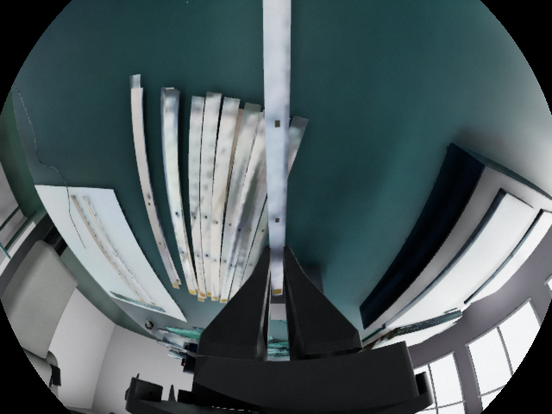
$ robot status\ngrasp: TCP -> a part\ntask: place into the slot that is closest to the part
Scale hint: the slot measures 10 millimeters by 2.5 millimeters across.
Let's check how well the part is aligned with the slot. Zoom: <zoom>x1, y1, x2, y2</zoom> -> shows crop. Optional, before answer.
<zoom>230, 260, 330, 360</zoom>
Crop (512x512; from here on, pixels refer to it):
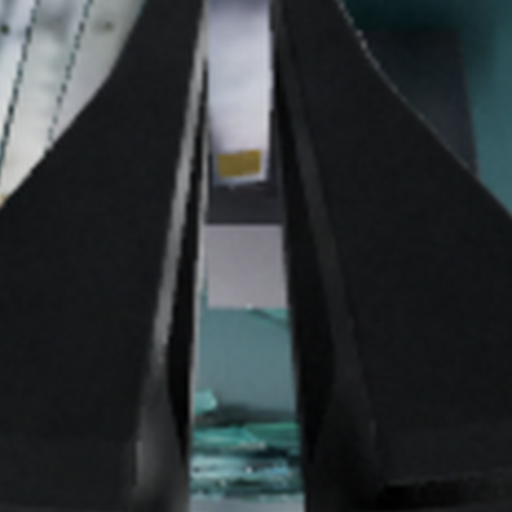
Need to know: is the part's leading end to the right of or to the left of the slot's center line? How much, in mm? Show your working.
Leading end at [239, 180], slot at [260, 190]
Gap along the axis ≈ 3.8 mm
Pushed straight in, it lands at [239, 190]
Its miss has a component of 21.6 px left
Scale that way ≈ 5.74 px/mm
Offset = 21.6 / 5.74 = 3.8 mm
Answer: 3.8 mm left
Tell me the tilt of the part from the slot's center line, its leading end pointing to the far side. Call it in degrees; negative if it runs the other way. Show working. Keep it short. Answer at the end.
Leading end at [239, 180]
30 mm back along its center line: [239, 98]
If it were straight, that would be at [239, 88]
The difference has a component of 9.8 px to the near side
At about 5.59 px/mm, that's 9.8 / 5.59 = 1.8 mm
Its rear end leans asin(1.8 / 30) = 3° that way, so its leading end points to the far side
Answer: 3
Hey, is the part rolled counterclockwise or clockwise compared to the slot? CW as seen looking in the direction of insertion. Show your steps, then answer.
Across its leading end, its midline runs from [213, 183] to [265, 176]
Matched to the slot, that would run from [213, 179] to [265, 180]
So it's rolled about 9° counterclockwise
Answer: Counterclockwise
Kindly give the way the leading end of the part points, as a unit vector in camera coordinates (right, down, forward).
[0.00, 0.76, 0.65]
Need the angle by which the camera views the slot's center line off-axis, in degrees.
27
